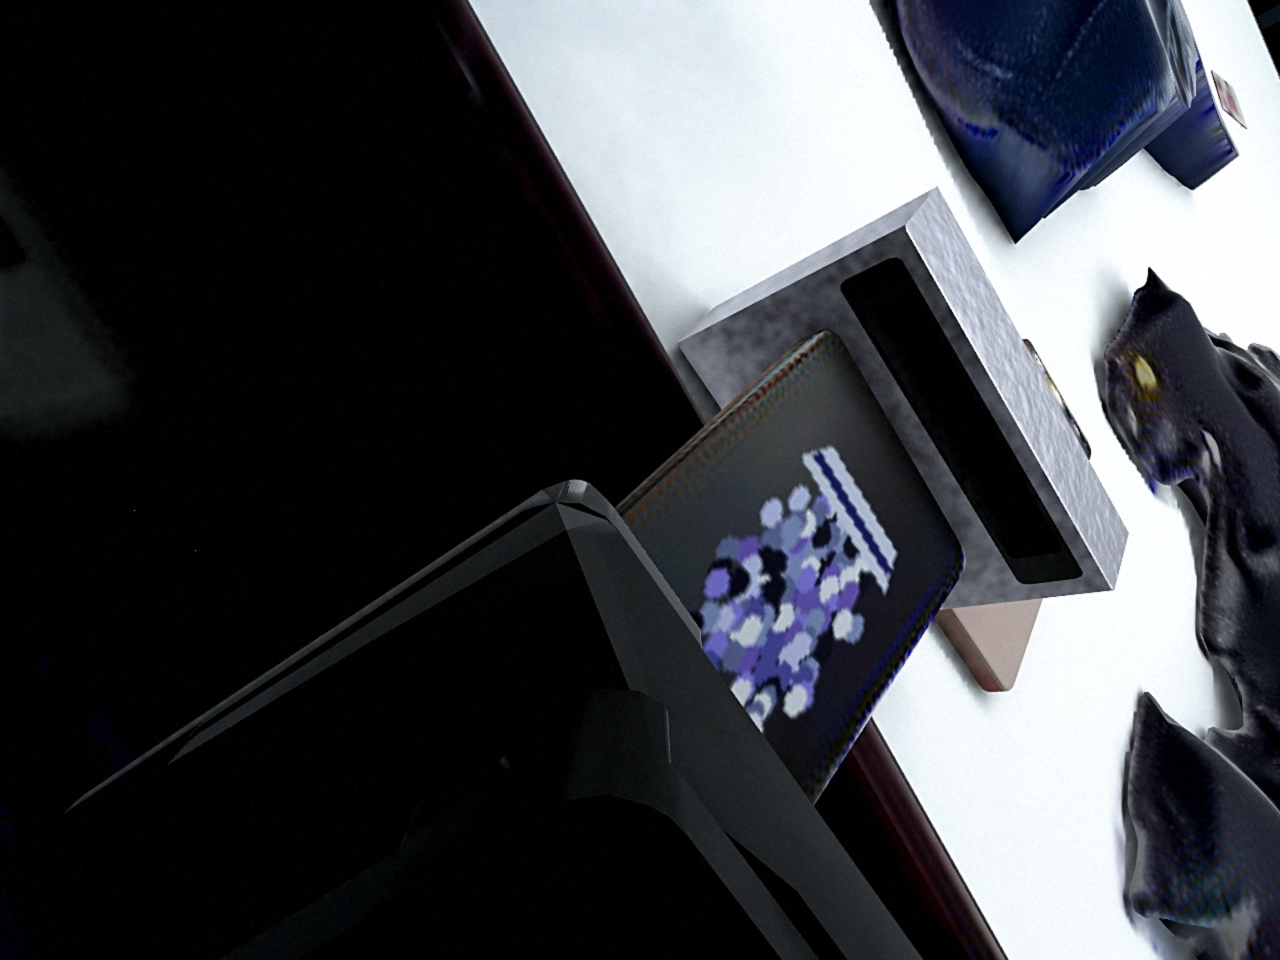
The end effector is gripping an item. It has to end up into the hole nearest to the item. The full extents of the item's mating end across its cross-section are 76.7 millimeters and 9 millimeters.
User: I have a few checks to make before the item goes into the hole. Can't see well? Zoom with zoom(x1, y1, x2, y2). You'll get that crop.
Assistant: zoom(580, 150, 1280, 850)
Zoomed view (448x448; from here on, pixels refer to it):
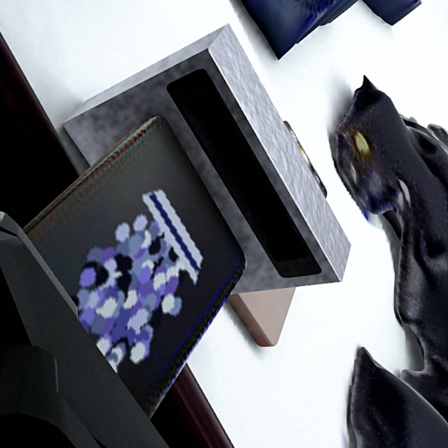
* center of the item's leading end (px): (199, 190)
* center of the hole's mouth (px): (246, 182)
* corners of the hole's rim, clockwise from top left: (179, 104), (212, 89), (309, 257), (275, 262)
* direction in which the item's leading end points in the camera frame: [0.62, -0.56, 0.56]
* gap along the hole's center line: 6.9 mm
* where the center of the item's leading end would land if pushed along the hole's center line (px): (205, 181)
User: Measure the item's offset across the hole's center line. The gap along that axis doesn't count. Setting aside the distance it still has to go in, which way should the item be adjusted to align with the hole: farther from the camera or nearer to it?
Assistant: Nearer
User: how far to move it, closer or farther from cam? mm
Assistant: closer, 8.8 mm
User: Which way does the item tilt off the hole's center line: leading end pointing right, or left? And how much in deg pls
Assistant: right, 6°
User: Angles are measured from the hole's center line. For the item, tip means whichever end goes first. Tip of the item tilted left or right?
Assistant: Right
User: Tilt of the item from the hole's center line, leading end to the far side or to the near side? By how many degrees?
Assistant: near side, 2°
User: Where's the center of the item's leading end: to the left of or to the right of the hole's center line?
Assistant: left
